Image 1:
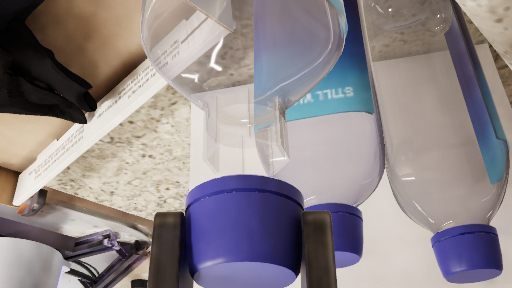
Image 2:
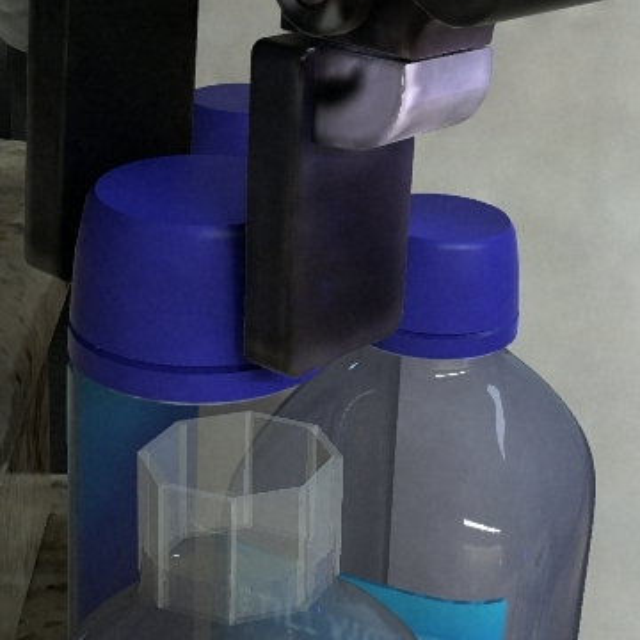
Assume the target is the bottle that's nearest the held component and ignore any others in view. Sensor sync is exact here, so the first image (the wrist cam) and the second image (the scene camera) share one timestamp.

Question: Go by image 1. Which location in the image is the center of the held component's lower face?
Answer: (244, 200)
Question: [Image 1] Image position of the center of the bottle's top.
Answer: (246, 160)
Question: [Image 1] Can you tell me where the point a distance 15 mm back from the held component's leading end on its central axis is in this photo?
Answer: (244, 253)
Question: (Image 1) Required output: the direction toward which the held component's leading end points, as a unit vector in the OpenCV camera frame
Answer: [-0.01, -0.84, 0.54]
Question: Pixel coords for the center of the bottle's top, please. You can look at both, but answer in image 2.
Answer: (241, 454)
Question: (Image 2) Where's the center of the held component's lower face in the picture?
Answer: (202, 352)
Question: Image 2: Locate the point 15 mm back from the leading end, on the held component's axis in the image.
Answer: (203, 238)
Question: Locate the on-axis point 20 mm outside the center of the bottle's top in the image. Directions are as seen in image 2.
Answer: (243, 311)
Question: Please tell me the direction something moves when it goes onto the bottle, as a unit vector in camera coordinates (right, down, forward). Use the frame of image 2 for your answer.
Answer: [-0.07, 0.95, 0.32]
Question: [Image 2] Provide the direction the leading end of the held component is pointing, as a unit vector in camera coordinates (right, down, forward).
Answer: [-0.08, 0.94, 0.34]
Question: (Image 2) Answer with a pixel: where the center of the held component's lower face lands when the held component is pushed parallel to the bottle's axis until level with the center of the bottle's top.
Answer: (201, 475)
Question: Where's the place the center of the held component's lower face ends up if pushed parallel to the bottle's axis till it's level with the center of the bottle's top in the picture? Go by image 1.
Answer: (243, 147)
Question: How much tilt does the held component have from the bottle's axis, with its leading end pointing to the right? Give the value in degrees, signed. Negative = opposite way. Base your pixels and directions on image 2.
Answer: -0.1
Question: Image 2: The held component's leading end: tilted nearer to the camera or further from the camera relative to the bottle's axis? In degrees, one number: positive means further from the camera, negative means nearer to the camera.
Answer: 1.3
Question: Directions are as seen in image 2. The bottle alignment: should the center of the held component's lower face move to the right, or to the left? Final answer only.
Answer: Right
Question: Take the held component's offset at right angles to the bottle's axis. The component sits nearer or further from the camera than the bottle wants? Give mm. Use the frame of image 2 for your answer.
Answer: Nearer, 6 mm.
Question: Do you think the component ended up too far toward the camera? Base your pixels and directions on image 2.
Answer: Yes
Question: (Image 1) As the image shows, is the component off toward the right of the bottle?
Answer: No
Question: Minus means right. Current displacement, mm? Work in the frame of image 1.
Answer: 1 mm
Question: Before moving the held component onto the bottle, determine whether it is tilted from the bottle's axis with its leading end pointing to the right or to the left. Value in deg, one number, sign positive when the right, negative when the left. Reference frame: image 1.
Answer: 1.0
